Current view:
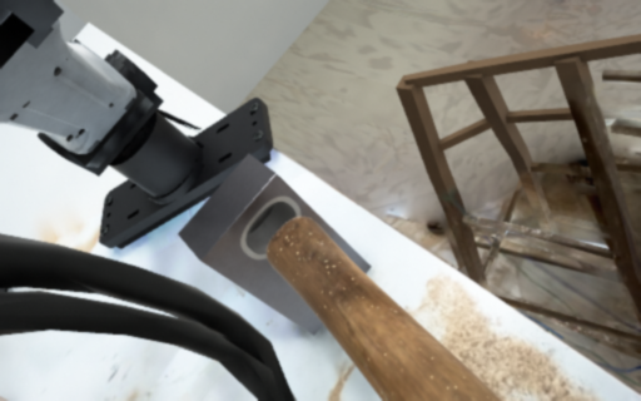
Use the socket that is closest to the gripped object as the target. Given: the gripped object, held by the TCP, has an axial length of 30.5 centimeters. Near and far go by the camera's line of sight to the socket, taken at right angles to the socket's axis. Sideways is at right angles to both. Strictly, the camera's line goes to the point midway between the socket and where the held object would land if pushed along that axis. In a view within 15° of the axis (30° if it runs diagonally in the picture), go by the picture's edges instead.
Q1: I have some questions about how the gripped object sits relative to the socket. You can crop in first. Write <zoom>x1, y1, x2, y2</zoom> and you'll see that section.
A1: <zoom>150, 71, 480, 401</zoom>
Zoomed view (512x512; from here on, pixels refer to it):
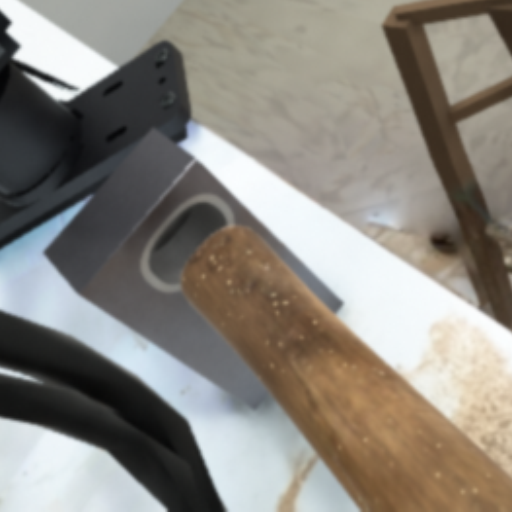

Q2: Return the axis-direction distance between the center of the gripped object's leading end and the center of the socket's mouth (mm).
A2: 17.2

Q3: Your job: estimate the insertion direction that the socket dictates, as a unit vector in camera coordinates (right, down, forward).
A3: [-0.57, -0.40, 0.72]

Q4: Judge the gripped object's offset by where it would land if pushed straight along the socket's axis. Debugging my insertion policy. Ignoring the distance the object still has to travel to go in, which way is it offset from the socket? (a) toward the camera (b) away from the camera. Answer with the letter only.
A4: a

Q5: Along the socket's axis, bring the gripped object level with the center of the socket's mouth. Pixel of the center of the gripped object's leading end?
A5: [189, 237]

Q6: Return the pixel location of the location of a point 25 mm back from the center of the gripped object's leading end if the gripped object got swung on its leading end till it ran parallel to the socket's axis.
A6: [258, 297]

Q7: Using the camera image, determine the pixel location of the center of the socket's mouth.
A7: [188, 243]

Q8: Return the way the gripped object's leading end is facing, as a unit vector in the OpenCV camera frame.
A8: [-0.45, -0.38, 0.81]

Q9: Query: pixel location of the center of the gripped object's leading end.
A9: [216, 260]

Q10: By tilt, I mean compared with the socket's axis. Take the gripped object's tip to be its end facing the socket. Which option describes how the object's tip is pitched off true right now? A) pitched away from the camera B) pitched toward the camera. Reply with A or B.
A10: A

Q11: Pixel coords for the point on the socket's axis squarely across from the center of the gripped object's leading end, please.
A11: [215, 266]
